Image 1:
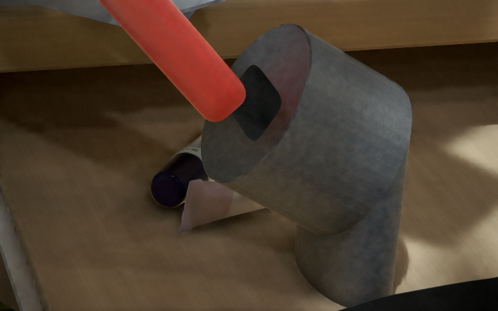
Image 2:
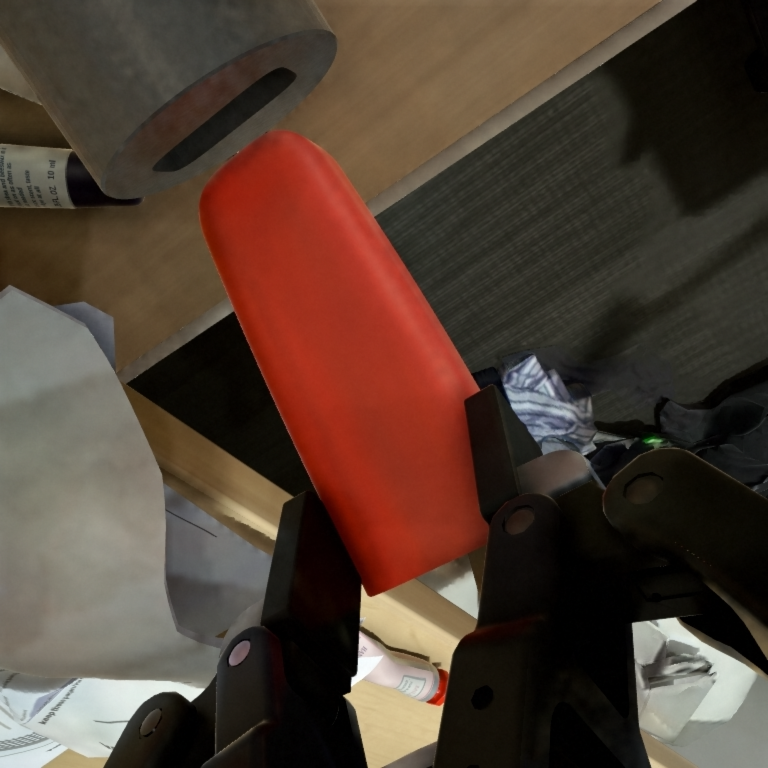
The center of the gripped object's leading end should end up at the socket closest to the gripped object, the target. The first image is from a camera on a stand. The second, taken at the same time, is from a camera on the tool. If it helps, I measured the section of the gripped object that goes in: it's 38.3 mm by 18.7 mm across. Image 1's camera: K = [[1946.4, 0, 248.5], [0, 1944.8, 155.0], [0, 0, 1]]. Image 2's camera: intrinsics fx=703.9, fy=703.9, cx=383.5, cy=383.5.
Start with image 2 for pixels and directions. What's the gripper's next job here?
Swing the gripped object's rear end 5° right and 17° away from the camera, pivoting on its leading end. Twist it 2° clockwise, as seen from its rear end. Move the gripped object 6.1 mm toward the camera. Then slide it straight in.
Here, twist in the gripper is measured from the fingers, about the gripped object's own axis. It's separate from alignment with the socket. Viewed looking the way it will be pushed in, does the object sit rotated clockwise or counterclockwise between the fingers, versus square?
counterclockwise
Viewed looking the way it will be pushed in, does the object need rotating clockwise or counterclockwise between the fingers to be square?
clockwise
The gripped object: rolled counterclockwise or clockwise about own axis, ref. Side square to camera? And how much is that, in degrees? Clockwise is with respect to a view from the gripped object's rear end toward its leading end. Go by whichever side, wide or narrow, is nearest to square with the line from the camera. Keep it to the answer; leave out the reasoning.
Counterclockwise, 21°
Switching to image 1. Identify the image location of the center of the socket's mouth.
(253, 101)
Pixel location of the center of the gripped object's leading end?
(226, 103)
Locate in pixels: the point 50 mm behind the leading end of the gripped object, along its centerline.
(143, 9)
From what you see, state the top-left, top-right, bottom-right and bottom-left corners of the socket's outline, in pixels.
(253, 58), (285, 102), (253, 146), (223, 101)
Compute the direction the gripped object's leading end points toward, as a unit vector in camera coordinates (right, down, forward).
[0.57, 0.64, 0.51]
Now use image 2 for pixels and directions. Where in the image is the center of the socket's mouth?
(224, 122)
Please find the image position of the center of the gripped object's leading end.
(247, 156)
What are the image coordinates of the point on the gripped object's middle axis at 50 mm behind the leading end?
(341, 333)
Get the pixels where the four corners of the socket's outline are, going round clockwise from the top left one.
(142, 171), (277, 64), (303, 76), (181, 171)
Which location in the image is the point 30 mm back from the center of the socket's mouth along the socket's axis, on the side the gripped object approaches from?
(297, 233)
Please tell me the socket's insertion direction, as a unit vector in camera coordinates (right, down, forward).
[-0.55, -0.82, -0.15]
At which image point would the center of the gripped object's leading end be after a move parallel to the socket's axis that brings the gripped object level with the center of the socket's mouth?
(228, 128)
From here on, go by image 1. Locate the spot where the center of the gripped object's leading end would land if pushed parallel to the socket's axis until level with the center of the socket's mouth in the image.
(243, 112)
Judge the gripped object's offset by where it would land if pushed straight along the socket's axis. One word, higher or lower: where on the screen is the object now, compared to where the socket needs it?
lower
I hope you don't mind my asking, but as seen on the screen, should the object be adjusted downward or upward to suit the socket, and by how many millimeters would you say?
Upward, 5.3 mm
